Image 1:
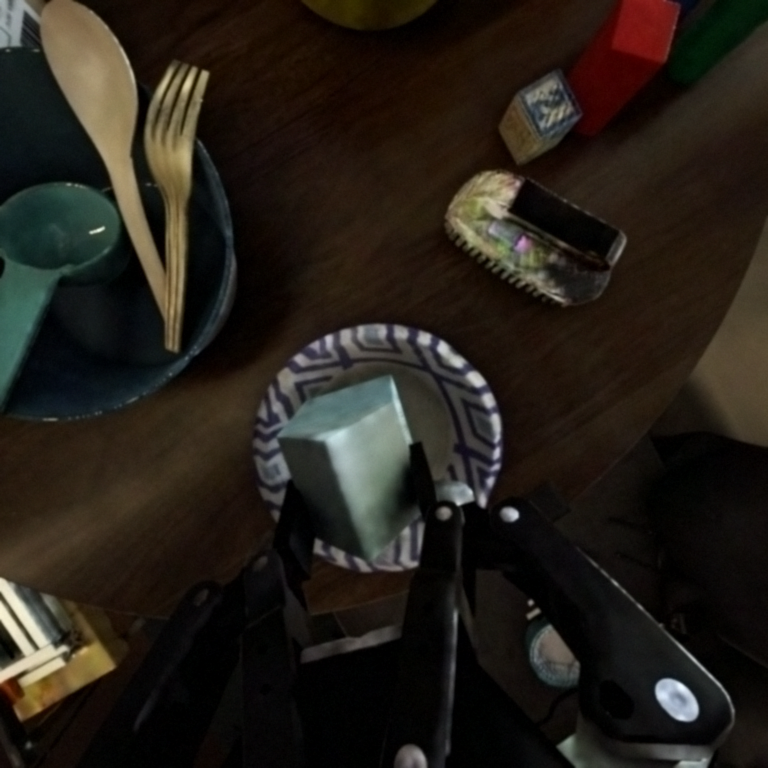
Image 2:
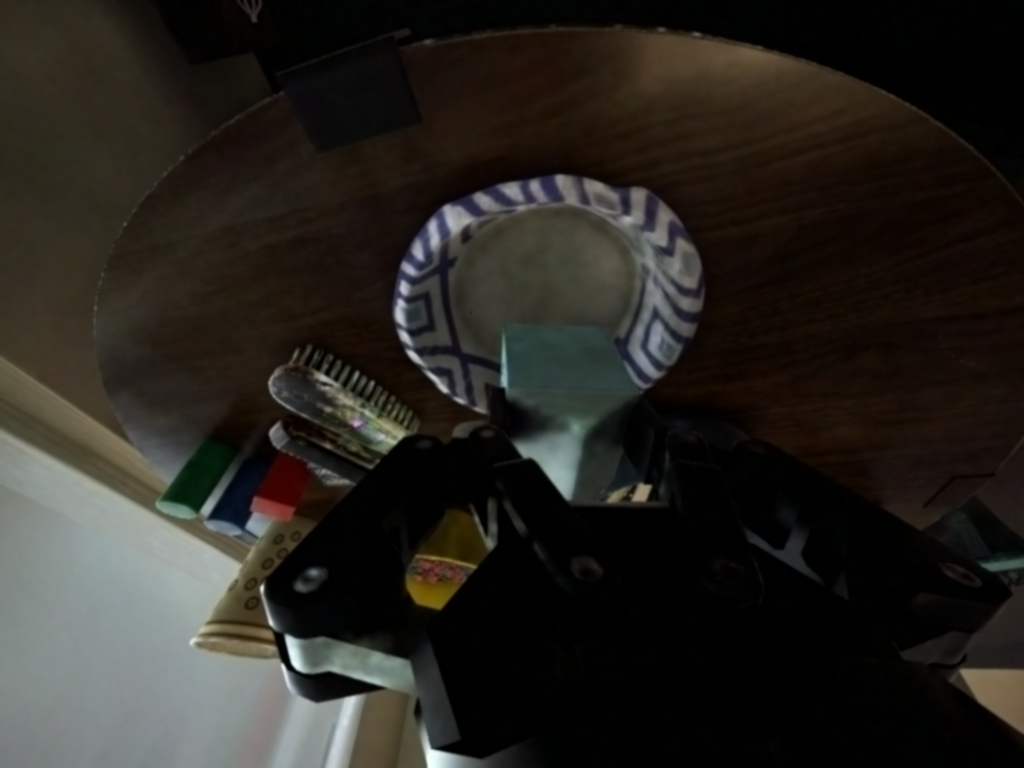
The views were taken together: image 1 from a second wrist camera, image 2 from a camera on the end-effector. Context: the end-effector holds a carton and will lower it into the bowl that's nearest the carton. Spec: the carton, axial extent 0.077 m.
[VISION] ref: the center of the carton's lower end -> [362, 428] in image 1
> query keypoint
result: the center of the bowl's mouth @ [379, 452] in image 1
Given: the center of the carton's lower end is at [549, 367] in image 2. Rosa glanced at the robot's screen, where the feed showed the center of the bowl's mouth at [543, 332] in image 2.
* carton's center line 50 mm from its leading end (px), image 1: [354, 469]
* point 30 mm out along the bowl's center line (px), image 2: [544, 373]
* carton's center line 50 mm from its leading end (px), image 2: [563, 434]
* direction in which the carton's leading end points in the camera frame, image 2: [-0.04, -0.59, 0.80]
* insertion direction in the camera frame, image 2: [0.05, -0.71, 0.70]
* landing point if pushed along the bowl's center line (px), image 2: [549, 359]
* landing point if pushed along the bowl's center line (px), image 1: [362, 426]
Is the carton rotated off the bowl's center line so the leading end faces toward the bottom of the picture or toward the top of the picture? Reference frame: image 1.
up
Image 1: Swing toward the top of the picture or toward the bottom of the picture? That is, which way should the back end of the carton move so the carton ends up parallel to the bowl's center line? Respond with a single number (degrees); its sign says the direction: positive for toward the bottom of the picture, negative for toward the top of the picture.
-10
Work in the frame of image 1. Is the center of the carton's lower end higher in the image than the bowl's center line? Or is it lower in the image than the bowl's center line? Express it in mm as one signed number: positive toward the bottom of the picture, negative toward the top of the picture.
-15.8
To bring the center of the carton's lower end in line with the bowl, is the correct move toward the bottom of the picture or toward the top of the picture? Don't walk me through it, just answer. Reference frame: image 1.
down
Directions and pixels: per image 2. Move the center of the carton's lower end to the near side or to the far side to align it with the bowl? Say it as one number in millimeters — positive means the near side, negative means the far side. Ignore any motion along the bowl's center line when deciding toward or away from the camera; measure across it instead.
18.4
